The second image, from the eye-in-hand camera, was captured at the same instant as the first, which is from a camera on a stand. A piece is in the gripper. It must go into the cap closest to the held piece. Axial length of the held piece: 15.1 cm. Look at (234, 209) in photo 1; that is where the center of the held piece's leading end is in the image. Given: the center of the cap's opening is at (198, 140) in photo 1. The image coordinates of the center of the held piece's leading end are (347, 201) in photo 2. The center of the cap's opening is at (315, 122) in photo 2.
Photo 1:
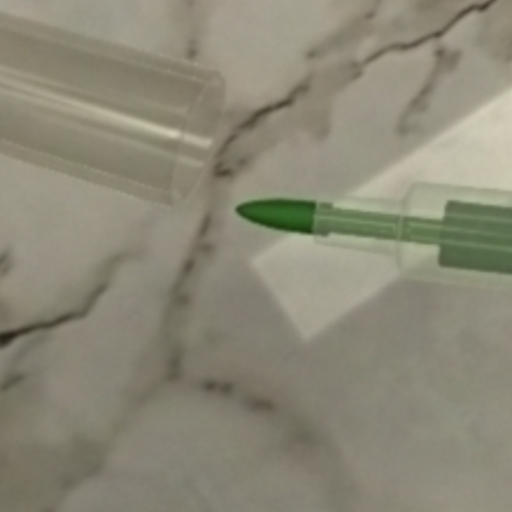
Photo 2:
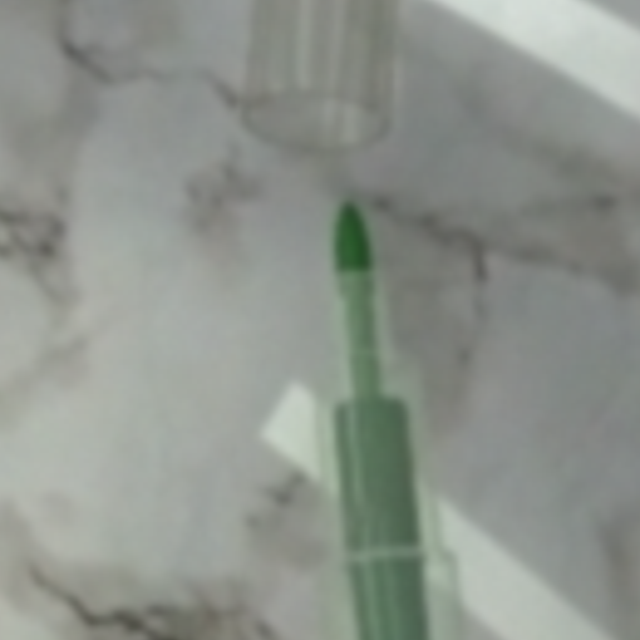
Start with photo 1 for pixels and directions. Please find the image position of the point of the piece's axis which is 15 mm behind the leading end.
(430, 231)
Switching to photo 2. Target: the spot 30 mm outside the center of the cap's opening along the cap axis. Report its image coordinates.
(286, 562)
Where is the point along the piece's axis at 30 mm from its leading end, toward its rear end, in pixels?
(390, 605)
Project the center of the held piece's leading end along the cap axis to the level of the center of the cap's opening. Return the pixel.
(349, 171)
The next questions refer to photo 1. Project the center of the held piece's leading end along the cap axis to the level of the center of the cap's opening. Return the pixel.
(204, 200)
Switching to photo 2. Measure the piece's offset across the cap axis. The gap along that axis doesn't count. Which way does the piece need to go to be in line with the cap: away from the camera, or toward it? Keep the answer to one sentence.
It needs to go toward the camera.
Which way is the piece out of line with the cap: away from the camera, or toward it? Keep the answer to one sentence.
It is out of line away from the camera.
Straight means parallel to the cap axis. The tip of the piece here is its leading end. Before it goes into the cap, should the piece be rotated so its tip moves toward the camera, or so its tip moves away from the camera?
It should be rotated so its tip moves toward the camera.
